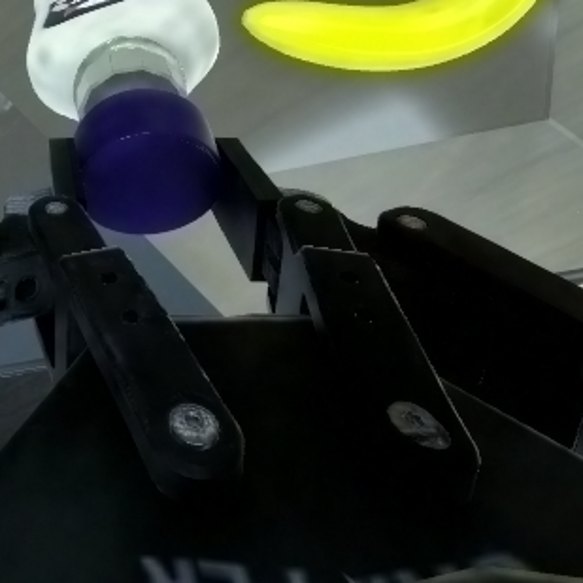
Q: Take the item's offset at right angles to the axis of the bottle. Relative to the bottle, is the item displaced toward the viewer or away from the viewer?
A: Toward the viewer

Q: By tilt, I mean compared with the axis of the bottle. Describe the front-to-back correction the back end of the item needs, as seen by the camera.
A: Leaning toward the camera

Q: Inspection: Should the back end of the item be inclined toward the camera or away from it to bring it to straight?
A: The back end should be inclined 11° toward the camera.

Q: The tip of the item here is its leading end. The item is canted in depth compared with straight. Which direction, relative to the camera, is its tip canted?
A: Toward the camera
